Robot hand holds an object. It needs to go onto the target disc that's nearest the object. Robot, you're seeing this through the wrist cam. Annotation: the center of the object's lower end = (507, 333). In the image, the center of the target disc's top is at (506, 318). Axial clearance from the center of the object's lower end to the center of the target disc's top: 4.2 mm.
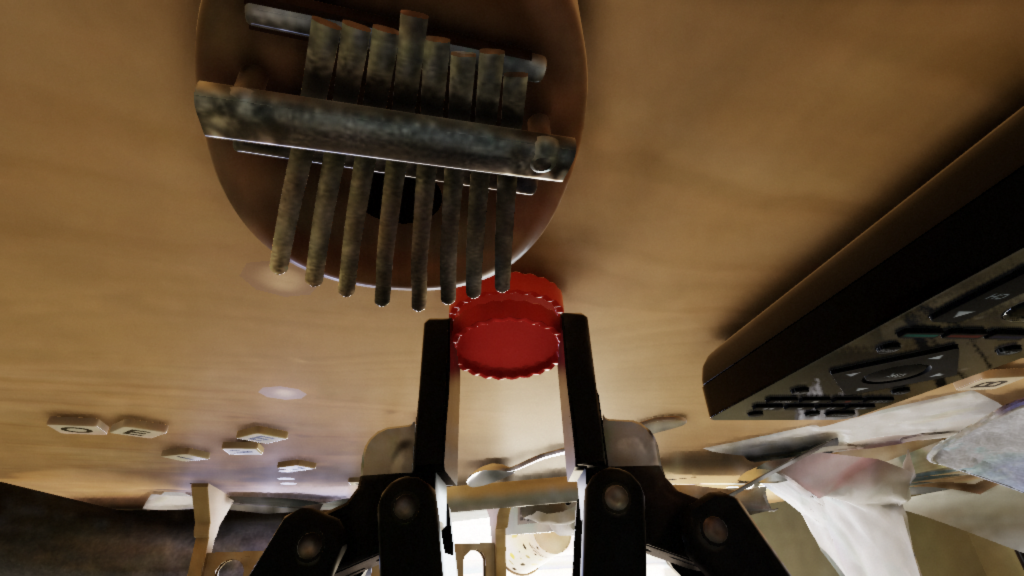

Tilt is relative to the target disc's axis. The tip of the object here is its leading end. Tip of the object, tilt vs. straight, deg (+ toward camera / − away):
-9°
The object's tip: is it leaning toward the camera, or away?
away
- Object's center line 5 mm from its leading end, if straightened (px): (508, 350)
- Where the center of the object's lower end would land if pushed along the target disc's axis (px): (506, 319)
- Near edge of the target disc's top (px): (505, 291)
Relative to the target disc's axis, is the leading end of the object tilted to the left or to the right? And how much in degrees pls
Right, 1°
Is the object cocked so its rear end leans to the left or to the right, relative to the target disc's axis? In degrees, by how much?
Left, 1°
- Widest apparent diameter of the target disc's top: 115 px
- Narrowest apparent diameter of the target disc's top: 50 px
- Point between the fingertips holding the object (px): (507, 329)
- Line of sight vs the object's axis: 57°
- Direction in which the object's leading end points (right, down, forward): [-0.02, -0.79, 0.62]
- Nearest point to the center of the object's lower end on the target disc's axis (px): (507, 332)
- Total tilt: 9°
